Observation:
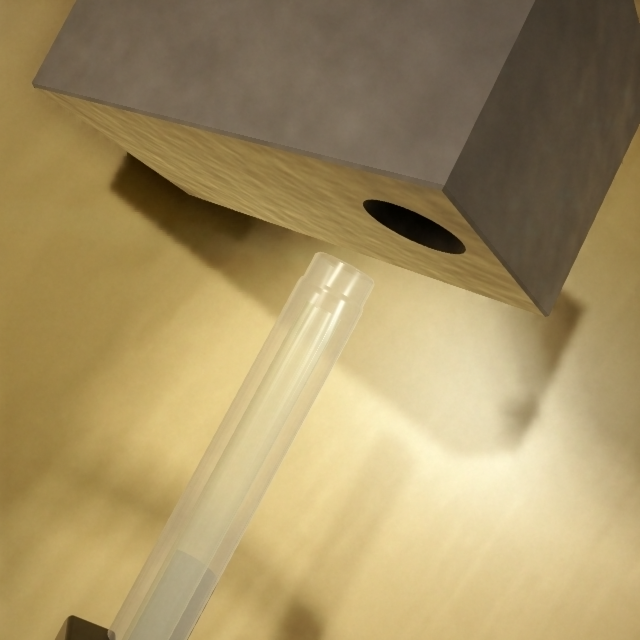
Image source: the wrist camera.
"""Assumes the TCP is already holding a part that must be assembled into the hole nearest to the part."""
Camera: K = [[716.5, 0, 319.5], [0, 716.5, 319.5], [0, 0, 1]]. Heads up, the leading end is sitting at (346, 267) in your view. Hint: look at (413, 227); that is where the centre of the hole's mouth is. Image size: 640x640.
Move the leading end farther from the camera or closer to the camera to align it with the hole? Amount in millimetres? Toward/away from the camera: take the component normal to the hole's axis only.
Farther, 0.5 mm

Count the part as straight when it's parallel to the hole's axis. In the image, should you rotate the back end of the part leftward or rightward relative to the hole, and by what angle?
Rightward, 2°

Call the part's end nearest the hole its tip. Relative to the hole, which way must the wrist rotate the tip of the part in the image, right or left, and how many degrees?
Left, 2 degrees

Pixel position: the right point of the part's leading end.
(375, 282)

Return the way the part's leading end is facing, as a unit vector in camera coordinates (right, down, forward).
[0.47, -0.88, 0.04]

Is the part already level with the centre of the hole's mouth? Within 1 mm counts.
No

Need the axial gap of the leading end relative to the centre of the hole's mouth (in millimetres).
9.5 mm

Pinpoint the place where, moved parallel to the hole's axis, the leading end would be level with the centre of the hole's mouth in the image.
(375, 208)
